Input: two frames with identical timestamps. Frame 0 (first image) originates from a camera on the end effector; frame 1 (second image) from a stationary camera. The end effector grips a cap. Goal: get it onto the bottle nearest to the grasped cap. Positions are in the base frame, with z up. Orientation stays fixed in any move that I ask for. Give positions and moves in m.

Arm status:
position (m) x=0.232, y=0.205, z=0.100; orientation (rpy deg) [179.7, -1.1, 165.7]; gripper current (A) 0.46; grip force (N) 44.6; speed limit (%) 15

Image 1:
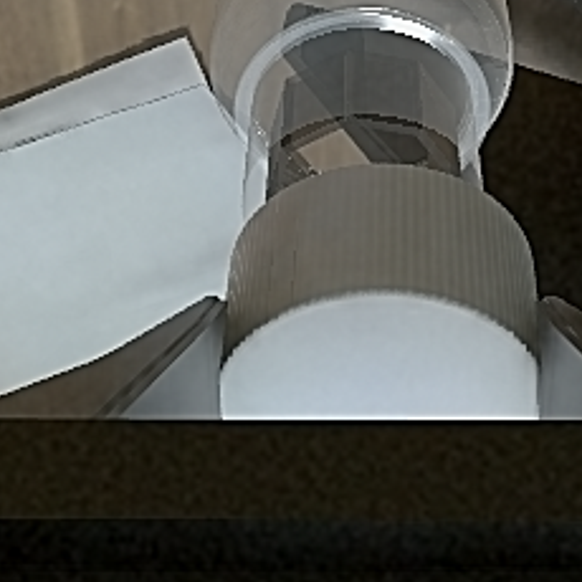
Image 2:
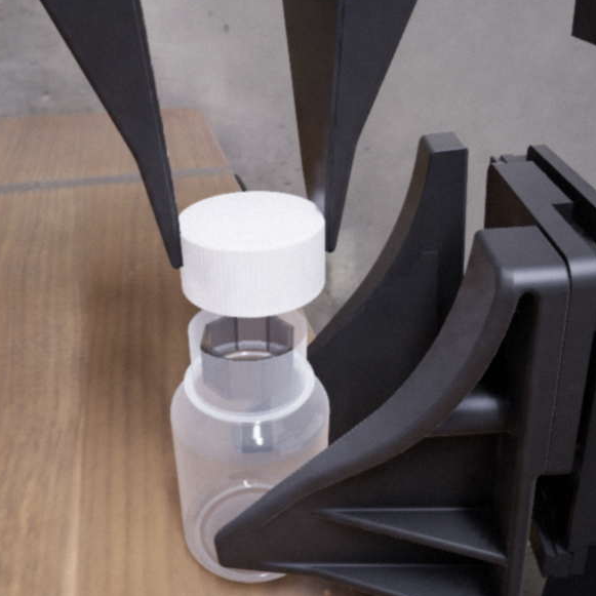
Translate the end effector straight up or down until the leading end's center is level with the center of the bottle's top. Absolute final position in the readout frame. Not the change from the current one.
x=0.232, y=0.205, z=0.085
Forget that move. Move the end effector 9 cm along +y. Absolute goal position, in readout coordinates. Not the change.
x=0.232, y=0.295, z=0.100
